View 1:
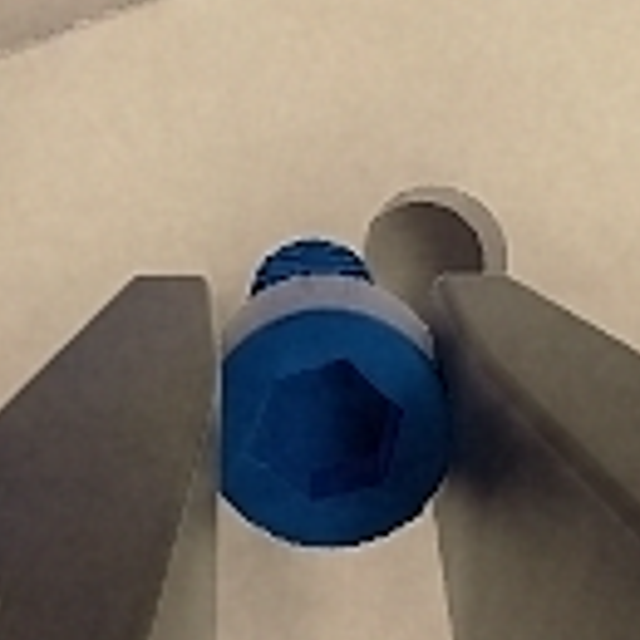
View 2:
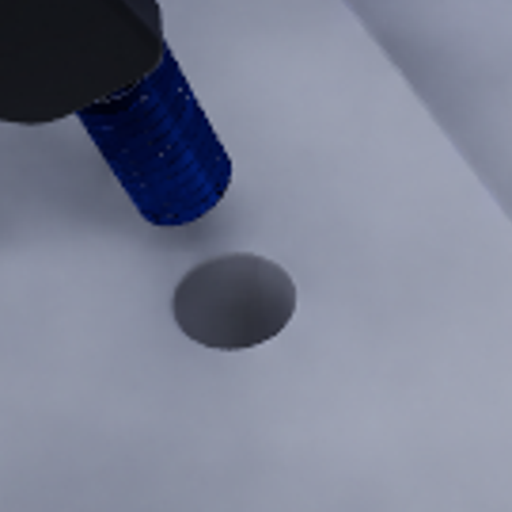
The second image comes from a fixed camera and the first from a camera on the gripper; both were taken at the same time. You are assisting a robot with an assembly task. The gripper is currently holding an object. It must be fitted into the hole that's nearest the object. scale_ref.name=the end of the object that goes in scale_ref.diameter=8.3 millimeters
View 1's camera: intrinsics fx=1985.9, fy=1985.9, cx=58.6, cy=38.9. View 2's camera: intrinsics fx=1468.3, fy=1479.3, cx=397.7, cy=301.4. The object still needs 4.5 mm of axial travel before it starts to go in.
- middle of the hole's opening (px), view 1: x=435, y=256
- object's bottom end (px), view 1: x=313, y=299
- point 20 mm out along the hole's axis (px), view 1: x=460, y=243
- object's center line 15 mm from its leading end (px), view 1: x=321, y=362
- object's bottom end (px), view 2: x=184, y=184
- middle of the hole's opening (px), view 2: x=234, y=298
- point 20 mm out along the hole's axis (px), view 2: x=205, y=105
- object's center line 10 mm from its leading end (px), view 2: x=132, y=96
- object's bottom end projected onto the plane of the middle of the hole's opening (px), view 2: x=190, y=223
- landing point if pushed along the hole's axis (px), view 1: x=312, y=300
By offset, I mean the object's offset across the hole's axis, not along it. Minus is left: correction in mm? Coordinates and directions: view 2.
2.4 mm
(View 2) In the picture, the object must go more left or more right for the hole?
More right
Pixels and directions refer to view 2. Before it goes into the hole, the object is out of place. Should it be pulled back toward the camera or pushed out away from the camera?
Pulled back
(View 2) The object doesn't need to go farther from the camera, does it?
No, it doesn't.
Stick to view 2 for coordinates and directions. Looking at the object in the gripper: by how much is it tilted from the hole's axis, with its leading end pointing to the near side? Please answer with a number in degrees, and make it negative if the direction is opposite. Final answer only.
-0.1
